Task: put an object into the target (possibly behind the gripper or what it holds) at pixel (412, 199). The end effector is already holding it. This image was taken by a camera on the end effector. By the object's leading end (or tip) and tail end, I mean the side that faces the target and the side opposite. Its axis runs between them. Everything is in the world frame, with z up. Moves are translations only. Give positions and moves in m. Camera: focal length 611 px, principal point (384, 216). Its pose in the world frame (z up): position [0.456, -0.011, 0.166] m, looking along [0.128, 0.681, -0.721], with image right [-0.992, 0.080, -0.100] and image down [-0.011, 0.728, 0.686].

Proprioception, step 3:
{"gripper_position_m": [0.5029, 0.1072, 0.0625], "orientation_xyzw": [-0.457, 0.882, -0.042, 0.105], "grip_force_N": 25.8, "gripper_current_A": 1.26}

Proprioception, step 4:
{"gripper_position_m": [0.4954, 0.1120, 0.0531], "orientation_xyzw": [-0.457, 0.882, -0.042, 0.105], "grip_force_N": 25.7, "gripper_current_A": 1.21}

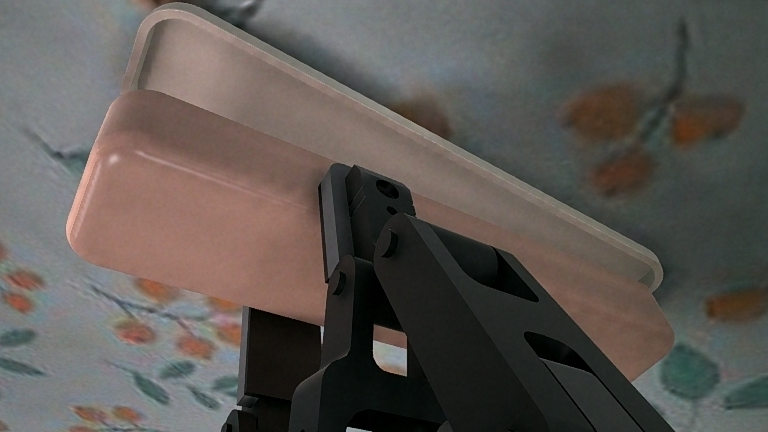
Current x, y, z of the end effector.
[0.4954, 0.1120, 0.0531]
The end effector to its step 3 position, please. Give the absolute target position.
[0.5029, 0.1072, 0.0625]
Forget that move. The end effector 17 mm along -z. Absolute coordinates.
[0.4954, 0.1120, 0.0361]
